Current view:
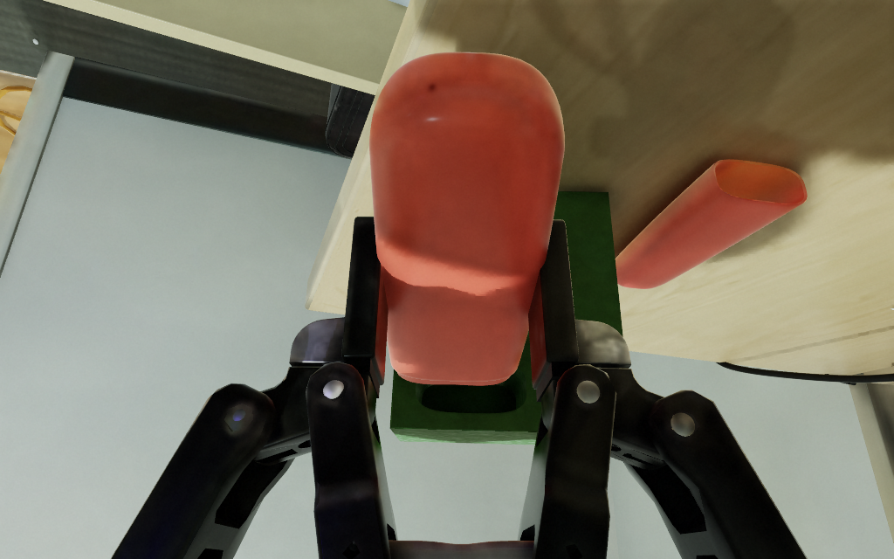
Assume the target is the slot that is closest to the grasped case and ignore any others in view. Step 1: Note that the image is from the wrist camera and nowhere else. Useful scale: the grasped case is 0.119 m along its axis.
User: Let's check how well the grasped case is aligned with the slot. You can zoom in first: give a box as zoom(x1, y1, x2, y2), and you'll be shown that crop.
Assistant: zoom(230, 0, 750, 520)
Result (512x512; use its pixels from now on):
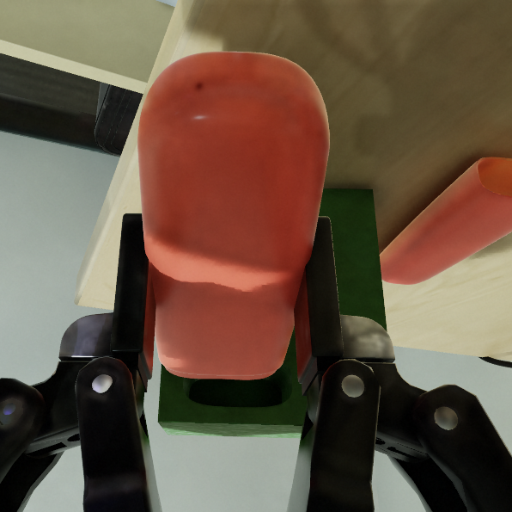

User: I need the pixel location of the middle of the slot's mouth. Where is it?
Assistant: (237, 381)

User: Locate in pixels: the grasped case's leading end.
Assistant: (220, 355)

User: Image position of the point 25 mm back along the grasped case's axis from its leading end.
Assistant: (222, 323)

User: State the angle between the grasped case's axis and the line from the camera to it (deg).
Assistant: 23

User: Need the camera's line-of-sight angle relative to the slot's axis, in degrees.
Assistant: 12

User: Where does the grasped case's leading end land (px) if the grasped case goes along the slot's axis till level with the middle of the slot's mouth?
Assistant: (221, 374)

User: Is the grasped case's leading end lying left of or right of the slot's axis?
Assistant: Left

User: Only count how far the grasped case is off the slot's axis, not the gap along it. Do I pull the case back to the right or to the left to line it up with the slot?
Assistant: right

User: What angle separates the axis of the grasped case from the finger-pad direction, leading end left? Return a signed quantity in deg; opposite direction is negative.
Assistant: 0

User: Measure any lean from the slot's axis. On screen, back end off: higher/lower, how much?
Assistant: Higher, 9°

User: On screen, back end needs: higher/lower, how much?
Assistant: Lower, 9°

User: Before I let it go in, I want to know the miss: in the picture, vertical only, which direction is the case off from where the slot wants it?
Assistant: Up
